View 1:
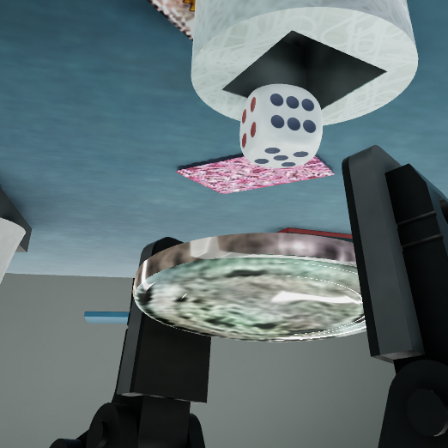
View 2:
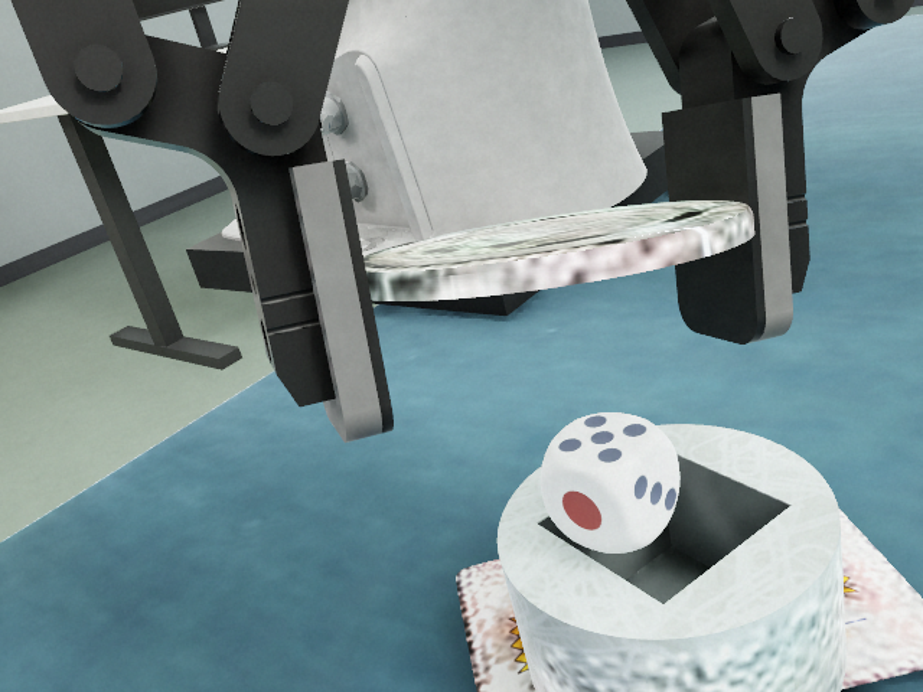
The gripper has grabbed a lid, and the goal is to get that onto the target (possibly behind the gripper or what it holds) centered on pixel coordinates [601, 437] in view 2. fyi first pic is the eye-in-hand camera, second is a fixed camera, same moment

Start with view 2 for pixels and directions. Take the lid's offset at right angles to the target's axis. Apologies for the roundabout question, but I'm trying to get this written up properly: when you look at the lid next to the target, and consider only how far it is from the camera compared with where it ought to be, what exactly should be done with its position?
Move it closer to the camera

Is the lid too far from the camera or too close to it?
Too far from the camera, by 1.3 mm.

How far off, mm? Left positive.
3.3 mm

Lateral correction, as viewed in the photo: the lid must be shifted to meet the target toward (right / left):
Right

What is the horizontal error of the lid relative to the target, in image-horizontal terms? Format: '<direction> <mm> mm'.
left 3.3 mm

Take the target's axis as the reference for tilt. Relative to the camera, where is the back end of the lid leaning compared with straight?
Away from the camera

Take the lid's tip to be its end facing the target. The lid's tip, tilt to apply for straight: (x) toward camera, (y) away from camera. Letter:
y

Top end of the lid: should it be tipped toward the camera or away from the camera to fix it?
toward

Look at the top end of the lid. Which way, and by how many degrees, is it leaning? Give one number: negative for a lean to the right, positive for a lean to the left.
-3°

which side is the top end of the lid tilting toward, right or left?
right

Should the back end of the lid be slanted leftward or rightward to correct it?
It should be slanted leftward.
